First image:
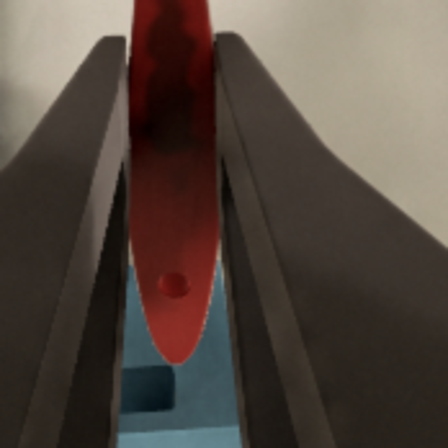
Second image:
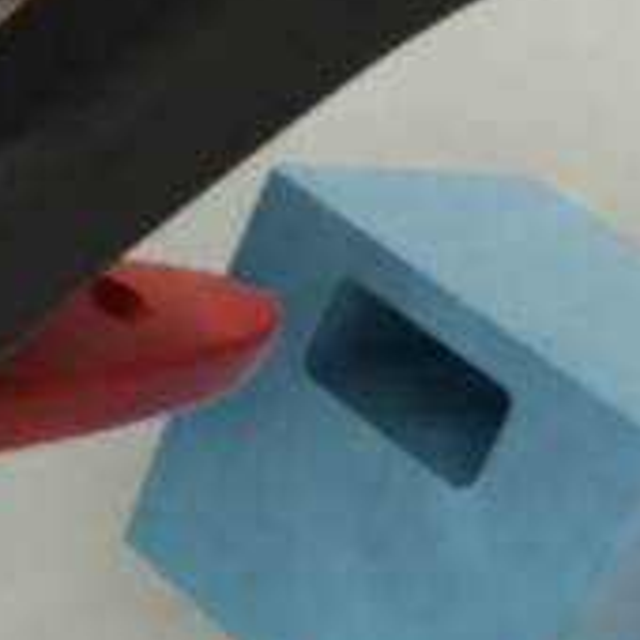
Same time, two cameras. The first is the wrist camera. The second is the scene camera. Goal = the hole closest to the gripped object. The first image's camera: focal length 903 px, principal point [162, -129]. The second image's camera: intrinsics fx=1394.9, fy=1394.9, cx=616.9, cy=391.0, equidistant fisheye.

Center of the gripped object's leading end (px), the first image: [176, 352]
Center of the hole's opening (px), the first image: [121, 390]
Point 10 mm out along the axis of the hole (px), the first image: [118, 333]
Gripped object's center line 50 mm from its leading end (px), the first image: [171, 41]
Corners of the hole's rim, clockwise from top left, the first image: [68, 371], [174, 364], [177, 410], [65, 417]
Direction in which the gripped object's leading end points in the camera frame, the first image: [0.02, 0.94, 0.34]
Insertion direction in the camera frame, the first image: [0.03, 0.96, 0.29]
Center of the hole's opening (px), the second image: [403, 382]
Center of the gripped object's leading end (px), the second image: [261, 328]
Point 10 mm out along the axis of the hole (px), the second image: [308, 400]
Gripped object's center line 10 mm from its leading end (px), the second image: [154, 333]
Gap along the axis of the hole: 5.7 mm
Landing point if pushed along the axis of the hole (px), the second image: [315, 322]
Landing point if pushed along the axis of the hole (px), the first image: [177, 384]

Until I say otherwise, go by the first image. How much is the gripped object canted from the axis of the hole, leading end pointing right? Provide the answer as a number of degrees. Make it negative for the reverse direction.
-1

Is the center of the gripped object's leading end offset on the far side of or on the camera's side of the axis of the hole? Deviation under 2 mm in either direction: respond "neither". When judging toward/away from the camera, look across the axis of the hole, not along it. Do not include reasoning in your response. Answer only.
neither

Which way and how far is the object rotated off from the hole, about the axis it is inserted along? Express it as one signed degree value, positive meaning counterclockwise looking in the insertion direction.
-7°

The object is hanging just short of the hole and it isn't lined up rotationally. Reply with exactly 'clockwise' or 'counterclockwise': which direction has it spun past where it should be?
clockwise

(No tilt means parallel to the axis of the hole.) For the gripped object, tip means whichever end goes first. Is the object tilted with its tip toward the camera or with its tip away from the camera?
It's tilted 3° with its tip away from the camera.

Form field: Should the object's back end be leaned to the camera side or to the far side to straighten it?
The back end should be leaned 3° to the far side.

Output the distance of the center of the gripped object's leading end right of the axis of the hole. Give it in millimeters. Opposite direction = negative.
8.0

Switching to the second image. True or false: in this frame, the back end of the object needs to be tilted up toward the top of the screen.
False

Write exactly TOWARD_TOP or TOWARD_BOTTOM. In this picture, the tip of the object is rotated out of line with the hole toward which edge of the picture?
TOWARD_BOTTOM
